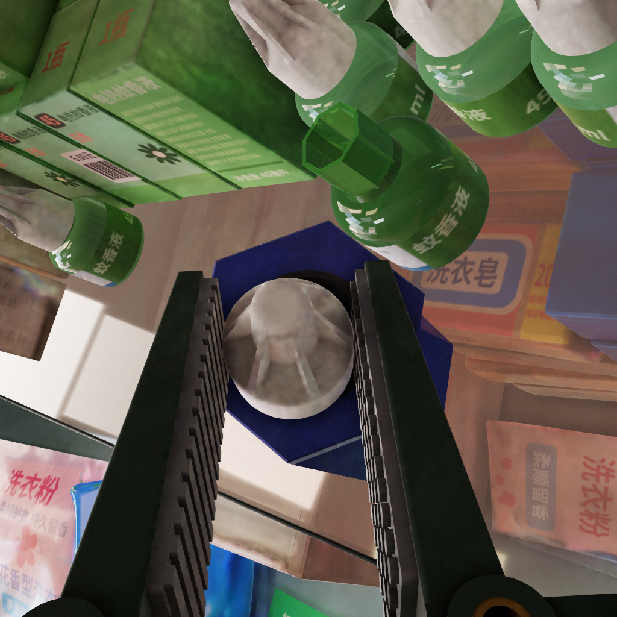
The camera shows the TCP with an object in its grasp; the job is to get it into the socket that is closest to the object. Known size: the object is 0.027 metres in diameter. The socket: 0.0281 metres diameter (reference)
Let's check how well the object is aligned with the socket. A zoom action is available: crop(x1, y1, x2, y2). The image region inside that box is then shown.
crop(140, 250, 420, 530)
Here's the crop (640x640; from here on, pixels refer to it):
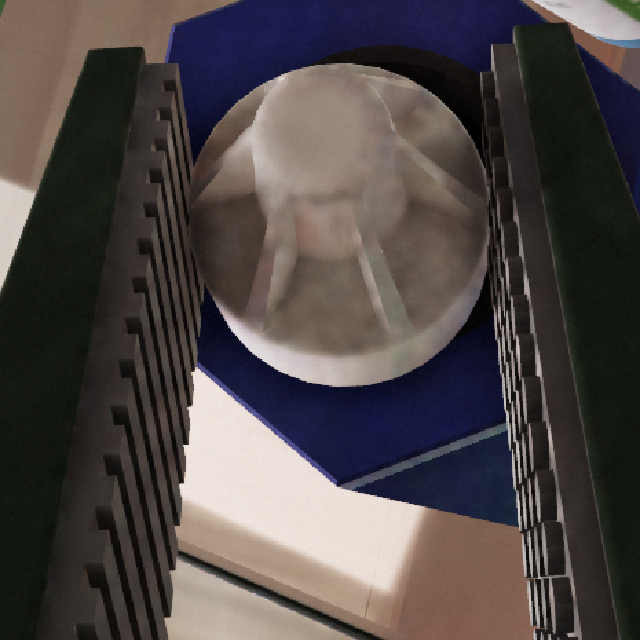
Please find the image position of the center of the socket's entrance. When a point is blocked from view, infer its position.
[386, 196]
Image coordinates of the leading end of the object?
[346, 245]
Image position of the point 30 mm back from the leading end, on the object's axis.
[328, 162]
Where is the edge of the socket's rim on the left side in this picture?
[245, 197]
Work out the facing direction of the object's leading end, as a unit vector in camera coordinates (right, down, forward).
[0.02, 0.28, 0.96]
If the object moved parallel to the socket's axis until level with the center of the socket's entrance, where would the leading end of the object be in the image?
[349, 254]
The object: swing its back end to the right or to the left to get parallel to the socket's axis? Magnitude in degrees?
0°
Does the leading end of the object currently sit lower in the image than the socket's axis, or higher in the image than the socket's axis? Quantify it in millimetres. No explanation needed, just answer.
Lower, 5.9 mm
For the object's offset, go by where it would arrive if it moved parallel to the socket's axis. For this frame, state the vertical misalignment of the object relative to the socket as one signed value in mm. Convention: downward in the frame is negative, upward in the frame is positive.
-5.9 mm
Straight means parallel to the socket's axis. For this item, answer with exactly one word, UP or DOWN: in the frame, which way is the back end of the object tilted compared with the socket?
UP
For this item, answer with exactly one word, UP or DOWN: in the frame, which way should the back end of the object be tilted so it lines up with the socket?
DOWN
